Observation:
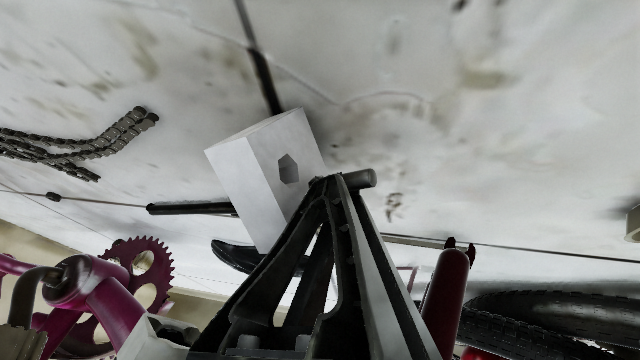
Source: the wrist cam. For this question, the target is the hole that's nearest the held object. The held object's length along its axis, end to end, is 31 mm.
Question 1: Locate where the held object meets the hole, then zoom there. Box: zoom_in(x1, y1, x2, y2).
zoom_in(260, 100, 420, 260)
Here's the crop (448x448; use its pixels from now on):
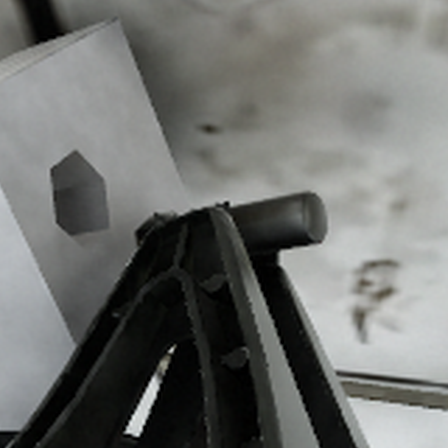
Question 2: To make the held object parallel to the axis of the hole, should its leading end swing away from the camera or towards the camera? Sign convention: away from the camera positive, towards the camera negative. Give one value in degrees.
-4
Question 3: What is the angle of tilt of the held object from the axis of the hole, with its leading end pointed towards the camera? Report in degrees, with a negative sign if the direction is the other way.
-4
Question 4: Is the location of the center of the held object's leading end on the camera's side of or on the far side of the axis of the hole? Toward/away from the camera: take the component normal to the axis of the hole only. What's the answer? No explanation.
far side
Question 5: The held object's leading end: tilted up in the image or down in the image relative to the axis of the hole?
down
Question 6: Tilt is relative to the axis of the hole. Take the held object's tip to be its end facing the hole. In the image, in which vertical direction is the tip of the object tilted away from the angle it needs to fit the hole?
Down
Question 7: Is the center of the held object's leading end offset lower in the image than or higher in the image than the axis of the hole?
lower
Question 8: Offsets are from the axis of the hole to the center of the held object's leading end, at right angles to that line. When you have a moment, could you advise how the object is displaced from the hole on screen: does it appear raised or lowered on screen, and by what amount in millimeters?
Lowered, 10.2 mm
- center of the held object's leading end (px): (150, 248)
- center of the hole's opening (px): (81, 200)
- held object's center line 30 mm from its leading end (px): (308, 218)
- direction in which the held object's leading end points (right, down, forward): [-0.80, 0.17, 0.57]
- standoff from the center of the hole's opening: 6.9 mm
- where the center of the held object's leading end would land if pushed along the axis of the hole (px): (118, 253)
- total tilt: 5°
